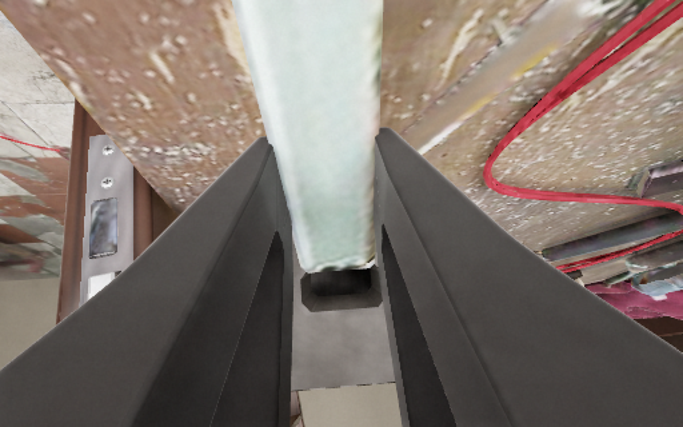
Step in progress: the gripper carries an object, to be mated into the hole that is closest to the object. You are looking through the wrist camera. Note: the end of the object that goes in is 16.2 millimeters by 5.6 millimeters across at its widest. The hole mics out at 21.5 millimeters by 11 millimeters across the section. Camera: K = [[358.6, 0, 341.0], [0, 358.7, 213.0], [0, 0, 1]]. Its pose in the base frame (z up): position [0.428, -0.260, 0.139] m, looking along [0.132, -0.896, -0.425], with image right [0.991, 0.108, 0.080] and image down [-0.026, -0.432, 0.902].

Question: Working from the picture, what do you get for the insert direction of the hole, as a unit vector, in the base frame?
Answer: [0.11, -0.94, -0.31]

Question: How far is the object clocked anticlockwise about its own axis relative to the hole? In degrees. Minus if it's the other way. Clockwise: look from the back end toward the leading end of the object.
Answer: 0

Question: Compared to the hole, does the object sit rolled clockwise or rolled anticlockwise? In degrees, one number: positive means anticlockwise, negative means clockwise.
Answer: 0

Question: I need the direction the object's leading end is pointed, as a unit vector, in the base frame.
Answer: [0.13, -0.95, 0.27]

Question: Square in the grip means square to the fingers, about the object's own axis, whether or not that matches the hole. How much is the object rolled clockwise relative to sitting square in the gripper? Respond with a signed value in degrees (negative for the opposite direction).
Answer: -1

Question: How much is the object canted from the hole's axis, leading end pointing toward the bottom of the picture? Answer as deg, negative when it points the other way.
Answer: +34

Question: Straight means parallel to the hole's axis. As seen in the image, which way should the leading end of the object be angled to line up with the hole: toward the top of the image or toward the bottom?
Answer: top

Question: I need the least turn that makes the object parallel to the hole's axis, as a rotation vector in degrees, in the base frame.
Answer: [34, 4, -1]

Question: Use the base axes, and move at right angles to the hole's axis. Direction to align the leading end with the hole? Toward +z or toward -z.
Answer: +z

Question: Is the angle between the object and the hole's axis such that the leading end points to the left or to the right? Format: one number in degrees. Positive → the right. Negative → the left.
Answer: +4

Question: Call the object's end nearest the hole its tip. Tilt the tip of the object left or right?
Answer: Left

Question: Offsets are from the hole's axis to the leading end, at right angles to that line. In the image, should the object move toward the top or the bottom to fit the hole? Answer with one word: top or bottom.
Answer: bottom

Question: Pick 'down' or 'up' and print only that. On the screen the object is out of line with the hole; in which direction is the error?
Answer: up

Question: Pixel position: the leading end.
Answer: [337, 260]

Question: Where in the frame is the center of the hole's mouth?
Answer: [342, 288]

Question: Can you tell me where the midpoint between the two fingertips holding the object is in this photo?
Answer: [327, 162]

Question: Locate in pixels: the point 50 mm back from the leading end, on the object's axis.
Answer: [312, 16]

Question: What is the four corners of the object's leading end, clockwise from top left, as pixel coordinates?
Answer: [301, 252], [372, 246], [376, 267], [301, 274]

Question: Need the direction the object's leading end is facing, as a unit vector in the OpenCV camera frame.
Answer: [0.05, 0.65, 0.76]

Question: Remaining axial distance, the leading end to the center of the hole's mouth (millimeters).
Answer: Hard to tell from nearly end-on: about 6 to 17 mm. A look from the side would settle it.

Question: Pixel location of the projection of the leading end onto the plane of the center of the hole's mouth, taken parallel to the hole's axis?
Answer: [337, 259]

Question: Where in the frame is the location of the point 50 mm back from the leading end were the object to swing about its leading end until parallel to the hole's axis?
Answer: [339, 264]
